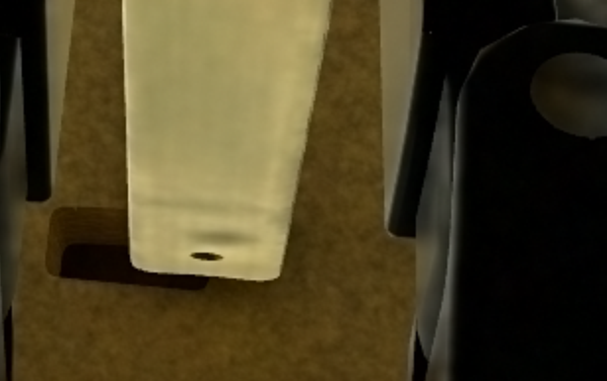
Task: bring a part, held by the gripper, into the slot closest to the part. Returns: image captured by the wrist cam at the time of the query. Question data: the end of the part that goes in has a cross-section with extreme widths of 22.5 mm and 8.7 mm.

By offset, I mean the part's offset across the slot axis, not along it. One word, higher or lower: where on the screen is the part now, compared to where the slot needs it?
lower
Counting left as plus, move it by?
11.6 mm
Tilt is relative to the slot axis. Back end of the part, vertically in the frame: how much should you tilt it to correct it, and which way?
4.4°, down
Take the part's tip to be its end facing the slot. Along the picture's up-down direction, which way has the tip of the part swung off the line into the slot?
Downward
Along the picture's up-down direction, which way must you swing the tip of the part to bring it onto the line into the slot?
Upward
